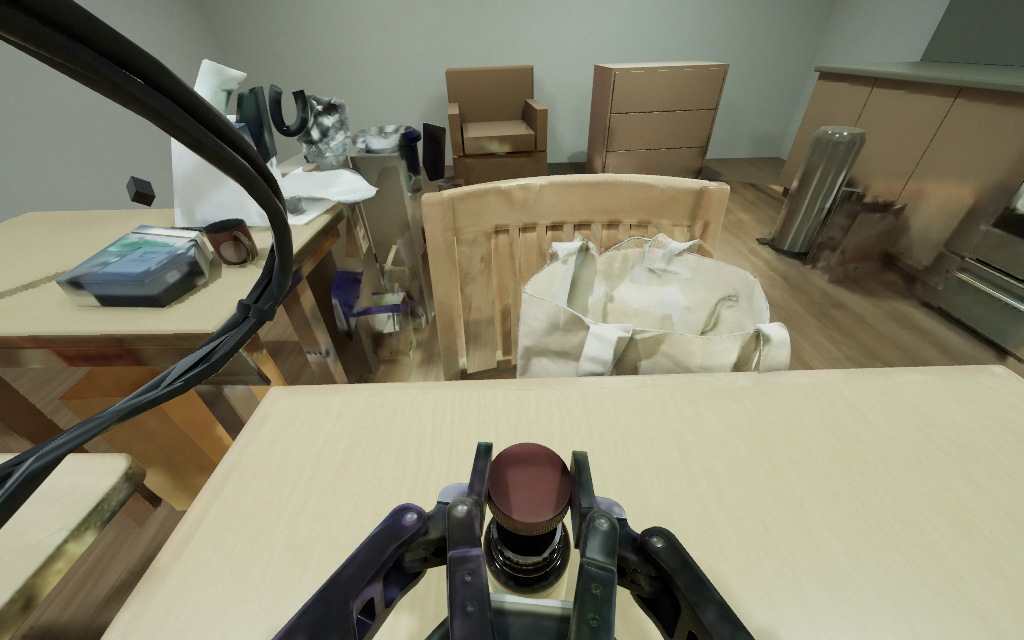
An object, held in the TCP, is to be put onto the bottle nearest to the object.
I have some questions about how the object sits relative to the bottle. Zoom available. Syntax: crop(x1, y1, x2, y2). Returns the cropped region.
crop(420, 450, 600, 630)
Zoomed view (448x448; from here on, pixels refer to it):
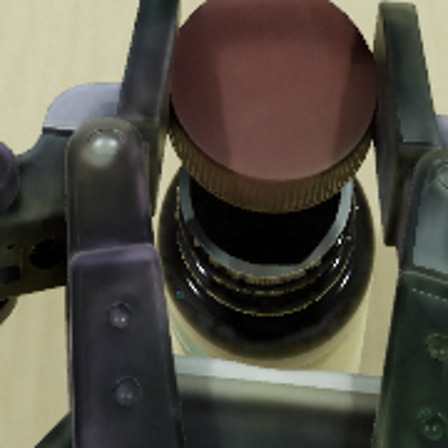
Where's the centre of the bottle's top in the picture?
(265, 179)
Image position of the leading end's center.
(269, 100)
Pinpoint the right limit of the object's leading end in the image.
(374, 105)
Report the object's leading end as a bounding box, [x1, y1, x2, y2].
[163, 6, 375, 212]
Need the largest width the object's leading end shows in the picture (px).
216
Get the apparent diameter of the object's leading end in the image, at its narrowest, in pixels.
203
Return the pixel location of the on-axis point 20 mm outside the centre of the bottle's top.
(264, 128)
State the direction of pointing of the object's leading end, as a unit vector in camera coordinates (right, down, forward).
[-0.04, 0.79, 0.61]
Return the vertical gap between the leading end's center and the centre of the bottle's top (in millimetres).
17.1
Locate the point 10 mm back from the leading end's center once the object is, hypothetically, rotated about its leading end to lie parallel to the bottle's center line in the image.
(268, 72)
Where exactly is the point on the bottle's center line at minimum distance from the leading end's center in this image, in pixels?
(264, 136)
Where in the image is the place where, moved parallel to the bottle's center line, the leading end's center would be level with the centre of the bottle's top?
(269, 144)
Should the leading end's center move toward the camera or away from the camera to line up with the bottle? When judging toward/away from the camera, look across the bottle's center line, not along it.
Toward
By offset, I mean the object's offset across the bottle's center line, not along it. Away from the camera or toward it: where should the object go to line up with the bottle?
Toward it
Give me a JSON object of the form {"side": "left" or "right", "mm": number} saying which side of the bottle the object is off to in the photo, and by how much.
{"side": "right", "mm": 1.0}
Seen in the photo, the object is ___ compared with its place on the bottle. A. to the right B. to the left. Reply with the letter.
A
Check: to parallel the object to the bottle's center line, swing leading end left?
No
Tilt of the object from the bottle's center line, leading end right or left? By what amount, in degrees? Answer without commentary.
4° left
